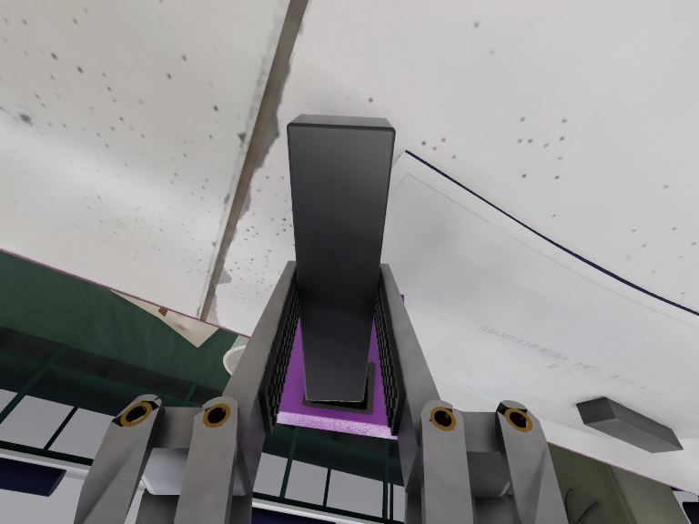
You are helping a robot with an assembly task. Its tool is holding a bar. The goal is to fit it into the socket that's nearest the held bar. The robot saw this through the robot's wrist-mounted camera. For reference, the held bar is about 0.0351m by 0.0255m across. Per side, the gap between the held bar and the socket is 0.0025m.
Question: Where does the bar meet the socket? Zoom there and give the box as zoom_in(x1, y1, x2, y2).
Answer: zoom_in(200, 130, 500, 430)
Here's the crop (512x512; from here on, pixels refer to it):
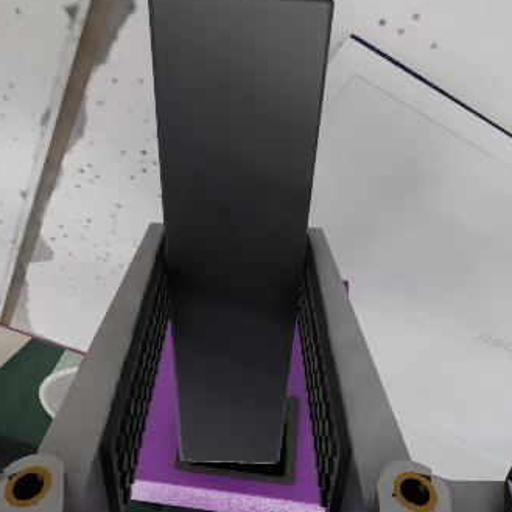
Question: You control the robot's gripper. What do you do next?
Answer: Swing the bar's back end 12° nearer to the camera, pivoting on its leading end. Roll it 6° clockwise, as seen from its back end. Move the bar 3.4 mm to the right and 7.0 mm further from the camera. Then guide it straight in.
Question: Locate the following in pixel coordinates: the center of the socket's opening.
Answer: (239, 431)
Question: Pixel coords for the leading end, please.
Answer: (231, 431)
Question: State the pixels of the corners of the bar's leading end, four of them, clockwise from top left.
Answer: (188, 400), (277, 403), (279, 465), (179, 462)
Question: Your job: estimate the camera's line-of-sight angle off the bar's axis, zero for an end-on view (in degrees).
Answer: 34
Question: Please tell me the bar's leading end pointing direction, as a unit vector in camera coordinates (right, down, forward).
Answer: [-0.04, 0.84, 0.55]
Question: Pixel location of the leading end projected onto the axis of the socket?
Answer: (240, 412)
